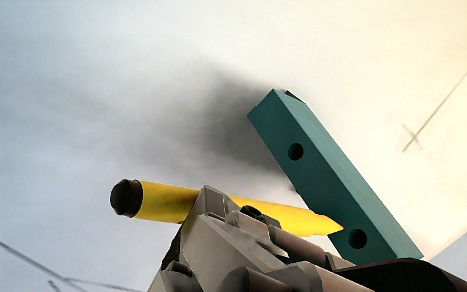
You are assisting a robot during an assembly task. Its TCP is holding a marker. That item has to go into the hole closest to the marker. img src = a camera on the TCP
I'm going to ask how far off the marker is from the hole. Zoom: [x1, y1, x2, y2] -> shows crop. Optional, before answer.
[280, 170, 380, 270]
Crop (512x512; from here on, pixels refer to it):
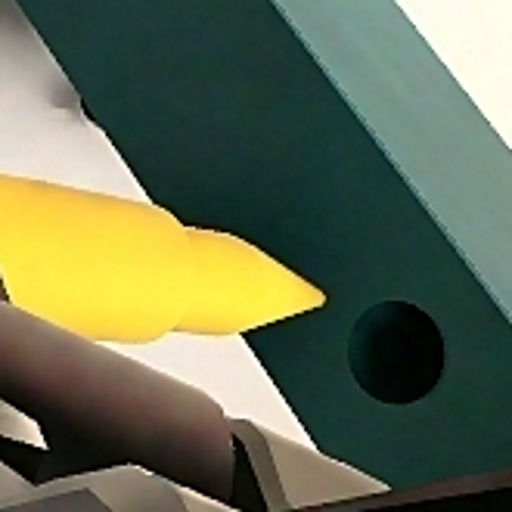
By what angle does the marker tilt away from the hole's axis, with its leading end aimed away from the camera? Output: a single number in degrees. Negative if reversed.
-11
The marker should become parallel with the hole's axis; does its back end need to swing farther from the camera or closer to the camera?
closer
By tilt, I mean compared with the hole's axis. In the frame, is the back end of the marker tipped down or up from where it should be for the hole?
up
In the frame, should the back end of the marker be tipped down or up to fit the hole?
down
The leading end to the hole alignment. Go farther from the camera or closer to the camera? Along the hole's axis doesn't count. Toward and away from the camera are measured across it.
closer
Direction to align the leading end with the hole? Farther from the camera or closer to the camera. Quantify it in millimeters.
5 mm closer
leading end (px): (321, 299)
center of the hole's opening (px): (395, 352)
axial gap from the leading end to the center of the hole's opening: 2 mm
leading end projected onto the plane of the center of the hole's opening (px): (335, 300)
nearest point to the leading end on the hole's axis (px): (382, 351)
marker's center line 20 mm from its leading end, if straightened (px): (200, 289)
